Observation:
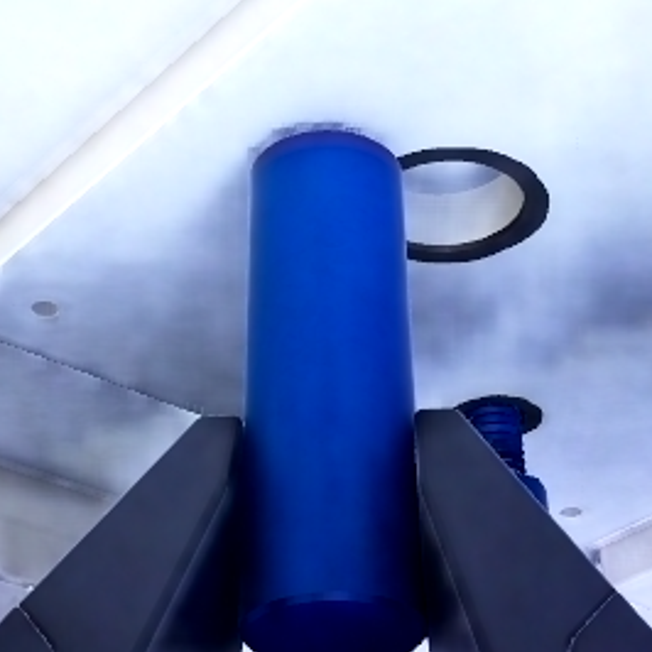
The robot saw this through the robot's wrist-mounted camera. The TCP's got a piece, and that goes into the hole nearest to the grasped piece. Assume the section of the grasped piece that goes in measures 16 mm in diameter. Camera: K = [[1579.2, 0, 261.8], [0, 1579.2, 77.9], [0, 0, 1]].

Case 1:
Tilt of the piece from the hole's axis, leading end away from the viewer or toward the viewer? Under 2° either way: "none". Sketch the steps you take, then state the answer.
Leading end at (325, 175)
30 mm back along its center line: (332, 431)
If it were straight, that would be at (331, 434)
The difference has a component of 3.2 px toward the viewer
At about 5.18 px/mm, that's 3.2 / 5.18 = 0.6 mm
Its tail end leans asin(0.6 / 30) = 1° that way, so its leading end points away from the viewer
Final answer: none

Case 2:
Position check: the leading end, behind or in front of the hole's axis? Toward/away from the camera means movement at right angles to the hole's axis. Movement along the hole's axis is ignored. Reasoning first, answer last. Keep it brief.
Leading end at (325, 175), hole at (446, 208)
Gap along the axis ≈ 2.5 mm
Pushed straight in, it lands at (325, 156)
Its miss has a component of 57.3 px toward the viewer
Scale that way ≈ 5.51 px/mm
Offset = 57.3 / 5.51 = 10.4 mm
Final answer: in front
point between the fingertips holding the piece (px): (346, 438)
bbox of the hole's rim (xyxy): [368, 161, 524, 252]
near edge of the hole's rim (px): (446, 160)
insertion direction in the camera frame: [0.01, -0.76, 0.65]
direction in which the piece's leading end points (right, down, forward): [0.01, -0.75, 0.66]
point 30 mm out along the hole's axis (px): (466, 457)
